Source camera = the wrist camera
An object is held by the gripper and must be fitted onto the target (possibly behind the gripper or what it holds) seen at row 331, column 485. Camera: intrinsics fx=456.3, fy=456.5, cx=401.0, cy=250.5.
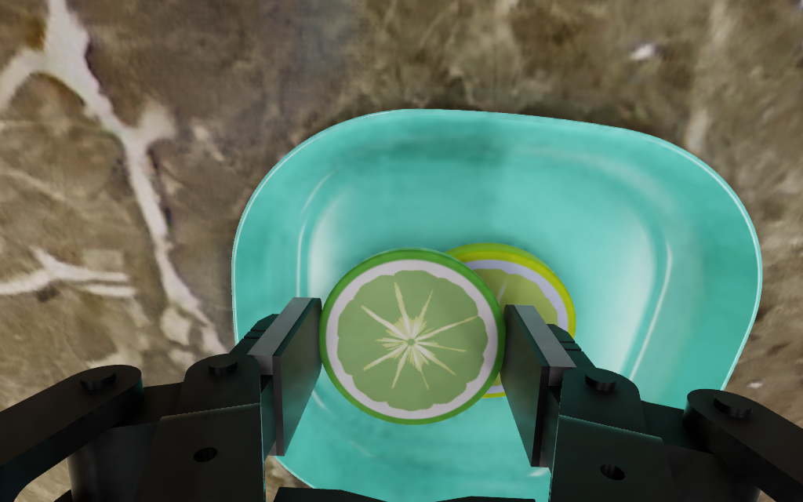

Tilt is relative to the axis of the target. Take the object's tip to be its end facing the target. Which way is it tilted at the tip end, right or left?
left
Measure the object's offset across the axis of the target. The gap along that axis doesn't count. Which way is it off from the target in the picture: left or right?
Left
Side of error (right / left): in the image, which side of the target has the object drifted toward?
Left
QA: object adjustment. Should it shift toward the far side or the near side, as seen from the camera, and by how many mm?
Far side, 4 mm
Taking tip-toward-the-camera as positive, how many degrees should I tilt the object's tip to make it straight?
12 degrees
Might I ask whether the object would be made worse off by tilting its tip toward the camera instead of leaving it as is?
No
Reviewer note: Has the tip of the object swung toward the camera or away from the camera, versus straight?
The tip has swung 12° away from the camera.
